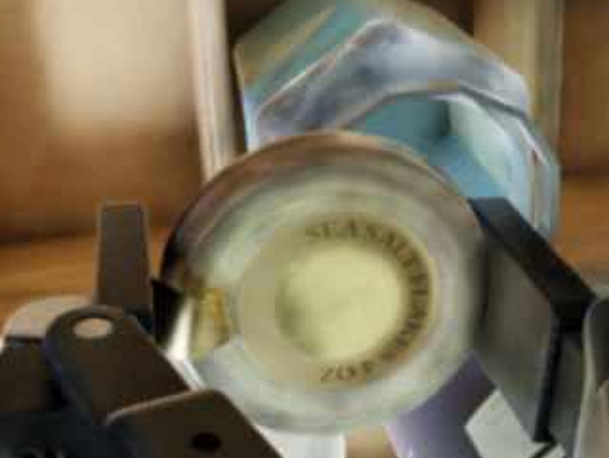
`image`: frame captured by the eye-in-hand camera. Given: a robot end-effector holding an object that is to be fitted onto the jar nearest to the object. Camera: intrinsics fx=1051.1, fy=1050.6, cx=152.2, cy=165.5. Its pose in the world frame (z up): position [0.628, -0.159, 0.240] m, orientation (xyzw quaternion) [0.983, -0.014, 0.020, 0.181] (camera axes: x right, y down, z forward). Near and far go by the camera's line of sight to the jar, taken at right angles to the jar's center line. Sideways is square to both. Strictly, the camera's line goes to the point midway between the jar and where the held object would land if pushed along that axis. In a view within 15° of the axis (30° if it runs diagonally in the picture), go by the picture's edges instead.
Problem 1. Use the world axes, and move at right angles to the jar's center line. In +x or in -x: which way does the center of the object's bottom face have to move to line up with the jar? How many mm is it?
+x, 19.7 mm
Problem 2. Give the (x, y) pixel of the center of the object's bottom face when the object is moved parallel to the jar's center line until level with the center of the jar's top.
(306, 249)
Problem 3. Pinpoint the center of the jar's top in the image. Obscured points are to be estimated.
(428, 214)
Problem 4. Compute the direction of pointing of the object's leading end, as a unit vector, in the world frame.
[0.00, 0.02, -1.00]
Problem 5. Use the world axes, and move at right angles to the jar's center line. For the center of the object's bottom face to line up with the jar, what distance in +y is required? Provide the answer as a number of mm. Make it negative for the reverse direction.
5.4
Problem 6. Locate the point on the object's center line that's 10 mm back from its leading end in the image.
(334, 315)
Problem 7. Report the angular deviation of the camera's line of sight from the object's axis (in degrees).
31°
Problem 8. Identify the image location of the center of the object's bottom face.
(320, 282)
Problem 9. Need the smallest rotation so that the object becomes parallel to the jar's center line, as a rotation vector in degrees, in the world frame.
[-1, 0, 0]
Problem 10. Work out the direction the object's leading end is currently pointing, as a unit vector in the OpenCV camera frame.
[-0.05, -0.37, 0.93]
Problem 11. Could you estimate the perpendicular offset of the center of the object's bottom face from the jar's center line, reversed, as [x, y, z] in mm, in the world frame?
[19.7, 5.4, 0.0]
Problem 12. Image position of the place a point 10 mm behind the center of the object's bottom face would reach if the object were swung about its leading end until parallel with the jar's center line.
(334, 314)
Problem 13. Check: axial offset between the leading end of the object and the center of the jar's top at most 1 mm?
no
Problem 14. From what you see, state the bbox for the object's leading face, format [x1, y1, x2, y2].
[158, 129, 482, 418]
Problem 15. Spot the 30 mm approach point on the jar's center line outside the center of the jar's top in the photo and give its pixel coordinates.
(492, 302)
